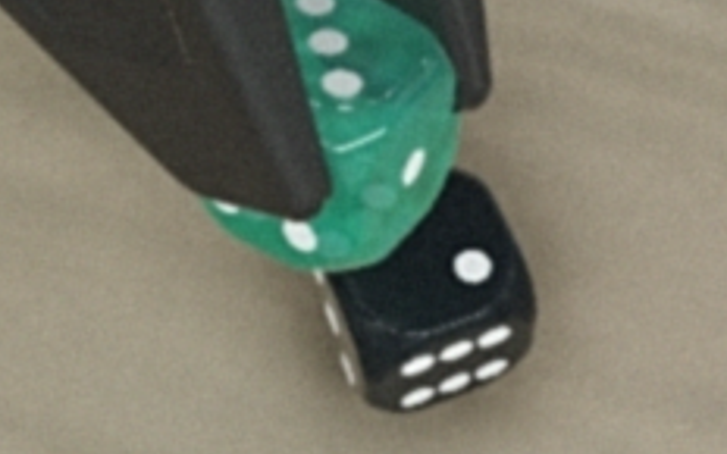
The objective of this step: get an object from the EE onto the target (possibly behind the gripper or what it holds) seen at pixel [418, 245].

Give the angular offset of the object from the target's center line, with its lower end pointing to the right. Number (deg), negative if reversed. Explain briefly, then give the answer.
Lower end at [318, 202]
10 mm back along its center line: [325, 89]
If it were straight, that would be at [313, 130]
The difference has a component of 12.4 px to the right
At about 15.45 px/mm, that's 12.4 / 15.45 = 0.8 mm
Its rear end leans asin(0.8 / 10) = 5° that way, so its lower end points to the left
=> -5

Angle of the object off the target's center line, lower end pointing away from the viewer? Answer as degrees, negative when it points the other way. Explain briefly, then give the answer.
If it were straight, the object would be seen about 28° from end-on
It's seen about 47° from end-on
Its rear end leans 47 - 28 = 19° away from the viewer, so its lower end points toward the viewer
=> -19

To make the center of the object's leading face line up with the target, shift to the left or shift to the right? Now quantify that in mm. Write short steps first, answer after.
Lower end at [318, 202], target at [418, 245]
Gap along the axis ≈ 11.0 mm
Pushed straight on, it lands at [323, 272]
Its miss has a component of 95.8 px to the left
Scale that way ≈ 13.81 px/mm
Offset = 95.8 / 13.81 = 6.9 mm
=> 6.9 mm right

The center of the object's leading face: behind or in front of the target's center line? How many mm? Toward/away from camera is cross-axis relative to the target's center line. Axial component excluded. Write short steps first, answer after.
Lower end at [318, 202], target at [418, 245]
Gap along the axis ≈ 11.0 mm
Pushed straight on, it lands at [323, 272]
Its miss has a component of 25.4 px toward the viewer
Scale that way ≈ 12.46 px/mm
Offset = 25.4 / 12.46 = 2.0 mm
=> 2.0 mm in front
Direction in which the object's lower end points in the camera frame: [0.00, 0.80, 0.60]
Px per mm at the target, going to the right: 13.8
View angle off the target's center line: 26°
